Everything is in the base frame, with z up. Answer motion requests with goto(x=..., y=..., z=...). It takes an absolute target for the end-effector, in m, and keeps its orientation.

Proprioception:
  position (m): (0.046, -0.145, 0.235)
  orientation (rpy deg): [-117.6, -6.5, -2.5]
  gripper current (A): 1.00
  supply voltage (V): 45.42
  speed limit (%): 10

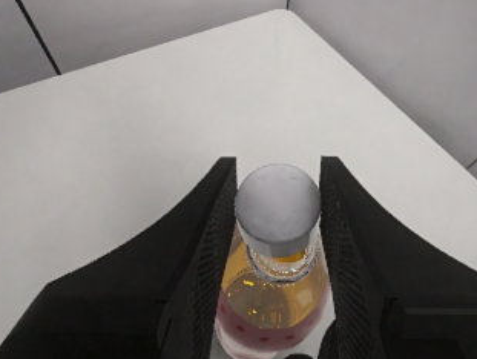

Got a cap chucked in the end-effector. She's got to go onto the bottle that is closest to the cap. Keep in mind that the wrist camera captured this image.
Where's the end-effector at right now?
(0.046, -0.145, 0.235)
